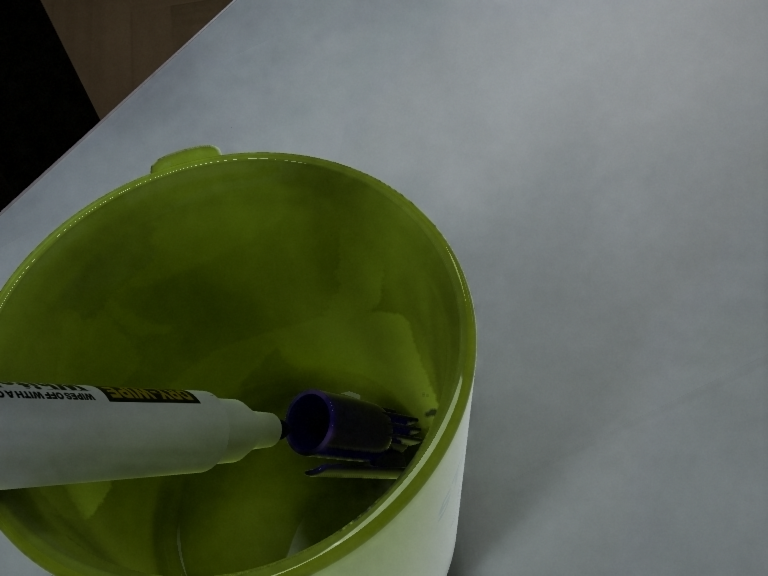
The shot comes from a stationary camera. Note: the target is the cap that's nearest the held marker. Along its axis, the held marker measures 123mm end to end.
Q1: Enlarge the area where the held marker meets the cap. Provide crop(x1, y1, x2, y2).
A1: crop(230, 350, 440, 560)
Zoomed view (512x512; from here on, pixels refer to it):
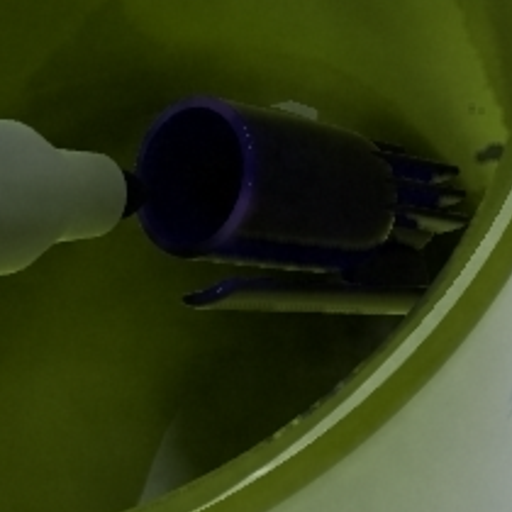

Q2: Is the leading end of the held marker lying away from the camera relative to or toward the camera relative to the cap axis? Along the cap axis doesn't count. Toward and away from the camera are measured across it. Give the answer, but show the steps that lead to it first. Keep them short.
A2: Leading end at [144, 193], cap at [190, 175]
Gap along the axis ≈ 7.9 mm
Pushed straight in, it lands at [202, 202]
Its miss has a component of 16.3 px toward the camera
Scale that way ≈ 7.78 px/mm
Offset = 16.3 / 7.78 = 2.1 mm
Final answer: Toward

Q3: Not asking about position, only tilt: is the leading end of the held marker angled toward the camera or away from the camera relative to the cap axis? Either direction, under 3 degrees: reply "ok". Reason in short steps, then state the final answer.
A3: Leading end at [144, 193]
10 mm back along its center line: [75, 195]
If it were straight, that would be at [65, 181]
The difference has a component of 11.0 px toward the camera
At about 8.07 px/mm, that's 11.0 / 8.07 = 1.4 mm
Its rear end leans asin(1.4 / 10) = 8° that way, so its leading end points away from the camera
Final answer: Away

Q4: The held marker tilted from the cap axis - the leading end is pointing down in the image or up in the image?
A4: Up
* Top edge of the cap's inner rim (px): [202, 106]
